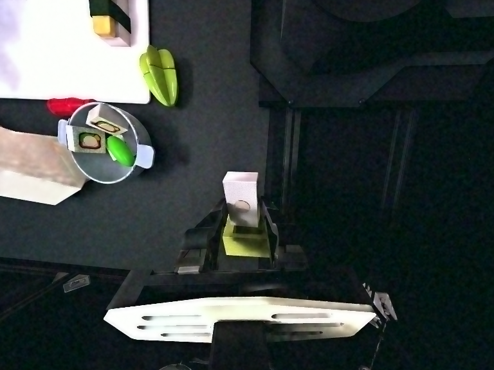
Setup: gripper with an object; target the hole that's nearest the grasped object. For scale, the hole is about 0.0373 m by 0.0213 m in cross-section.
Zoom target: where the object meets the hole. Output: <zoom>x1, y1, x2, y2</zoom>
<zoom>200, 160, 300, 260</zoom>
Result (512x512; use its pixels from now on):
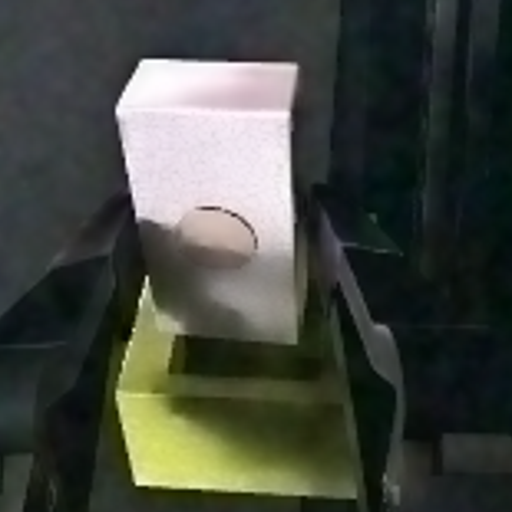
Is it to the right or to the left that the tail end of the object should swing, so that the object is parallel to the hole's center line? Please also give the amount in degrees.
right, 1°
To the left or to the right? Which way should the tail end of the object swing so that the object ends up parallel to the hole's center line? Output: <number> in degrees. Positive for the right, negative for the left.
1
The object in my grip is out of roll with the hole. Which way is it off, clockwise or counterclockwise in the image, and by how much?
Clockwise, by 4°.
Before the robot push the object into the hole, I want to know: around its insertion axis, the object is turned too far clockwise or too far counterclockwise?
Too far clockwise
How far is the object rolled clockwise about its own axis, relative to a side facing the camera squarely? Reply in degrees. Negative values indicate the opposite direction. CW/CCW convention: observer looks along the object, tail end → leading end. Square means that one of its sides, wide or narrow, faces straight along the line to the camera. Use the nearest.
15
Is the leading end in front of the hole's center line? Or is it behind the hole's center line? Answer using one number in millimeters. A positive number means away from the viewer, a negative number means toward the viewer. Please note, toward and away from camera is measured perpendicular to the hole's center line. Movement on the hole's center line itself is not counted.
10.0
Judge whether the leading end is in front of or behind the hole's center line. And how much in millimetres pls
behind, 10.0 mm
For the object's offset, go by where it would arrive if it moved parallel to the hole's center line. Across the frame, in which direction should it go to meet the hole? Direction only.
right
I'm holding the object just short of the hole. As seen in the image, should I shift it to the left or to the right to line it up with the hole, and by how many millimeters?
To the right, 2.6 mm
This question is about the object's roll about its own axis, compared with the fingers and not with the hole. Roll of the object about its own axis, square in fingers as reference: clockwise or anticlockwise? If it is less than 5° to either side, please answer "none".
clockwise
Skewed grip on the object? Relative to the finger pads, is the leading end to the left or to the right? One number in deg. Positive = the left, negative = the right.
-2
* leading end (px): (234, 310)
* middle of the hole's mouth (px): (246, 343)
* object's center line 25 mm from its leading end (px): (226, 239)
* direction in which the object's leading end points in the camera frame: [0.07, 0.82, 0.57]
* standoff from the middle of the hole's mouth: 1.4 mm
